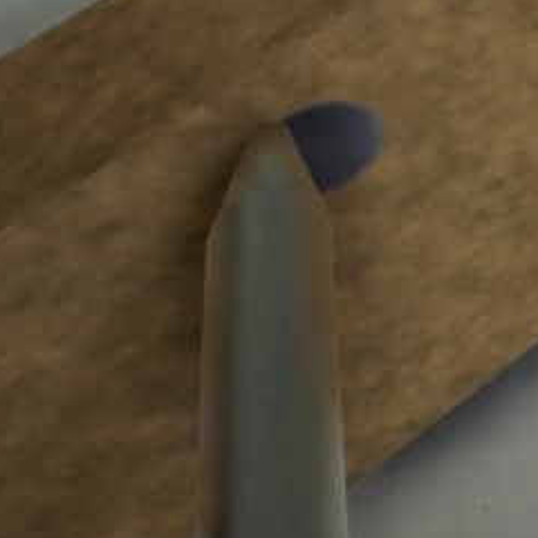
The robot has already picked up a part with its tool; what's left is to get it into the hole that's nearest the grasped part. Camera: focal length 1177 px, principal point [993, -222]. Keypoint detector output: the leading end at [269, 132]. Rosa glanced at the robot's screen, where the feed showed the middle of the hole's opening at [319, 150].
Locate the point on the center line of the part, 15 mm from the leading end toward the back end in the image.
[272, 338]
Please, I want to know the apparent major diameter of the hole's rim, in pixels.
127
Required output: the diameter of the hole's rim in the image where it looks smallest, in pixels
80
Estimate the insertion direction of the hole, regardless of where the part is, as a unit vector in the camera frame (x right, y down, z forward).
[-0.59, -0.42, 0.69]
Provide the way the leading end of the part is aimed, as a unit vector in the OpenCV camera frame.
[-0.44, -0.55, 0.71]
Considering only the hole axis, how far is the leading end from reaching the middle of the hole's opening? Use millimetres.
1.2 mm
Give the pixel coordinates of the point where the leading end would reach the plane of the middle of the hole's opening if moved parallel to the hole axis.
[266, 120]
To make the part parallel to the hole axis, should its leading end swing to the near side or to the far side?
Far side
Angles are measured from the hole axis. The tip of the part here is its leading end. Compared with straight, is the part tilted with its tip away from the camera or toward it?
It's tilted with its tip toward the camera.
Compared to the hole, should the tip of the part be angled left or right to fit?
Left.
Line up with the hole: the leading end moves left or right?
Right
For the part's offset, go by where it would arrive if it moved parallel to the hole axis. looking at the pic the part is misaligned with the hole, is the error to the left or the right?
to the left
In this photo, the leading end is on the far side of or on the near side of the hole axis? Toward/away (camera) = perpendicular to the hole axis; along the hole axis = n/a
Near side
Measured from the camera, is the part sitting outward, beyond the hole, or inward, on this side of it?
Inward
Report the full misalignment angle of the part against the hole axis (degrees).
11
